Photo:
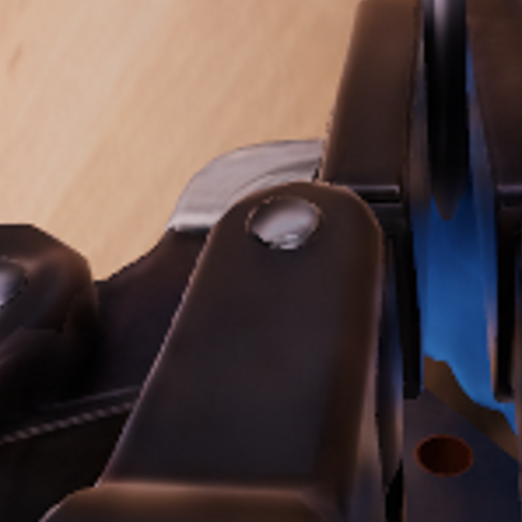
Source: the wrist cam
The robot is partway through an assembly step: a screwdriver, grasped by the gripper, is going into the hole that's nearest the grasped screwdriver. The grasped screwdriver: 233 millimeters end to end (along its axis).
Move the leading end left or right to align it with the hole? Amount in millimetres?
right, 0.2 mm
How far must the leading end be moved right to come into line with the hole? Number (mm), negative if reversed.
0.2
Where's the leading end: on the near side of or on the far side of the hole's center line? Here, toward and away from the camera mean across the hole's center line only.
far side
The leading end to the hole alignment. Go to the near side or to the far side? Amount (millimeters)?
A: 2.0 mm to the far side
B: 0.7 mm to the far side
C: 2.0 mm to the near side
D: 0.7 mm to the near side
C
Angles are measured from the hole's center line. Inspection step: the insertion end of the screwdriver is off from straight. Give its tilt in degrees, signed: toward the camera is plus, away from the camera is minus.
-4.9°
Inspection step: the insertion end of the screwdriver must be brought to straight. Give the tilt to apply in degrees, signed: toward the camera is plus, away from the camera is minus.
4.9°
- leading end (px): (447, 216)
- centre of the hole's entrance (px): (444, 455)
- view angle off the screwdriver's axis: 59.5 deg
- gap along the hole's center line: 28.5 mm
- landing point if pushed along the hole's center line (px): (442, 442)
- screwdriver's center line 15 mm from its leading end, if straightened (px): (450, 87)
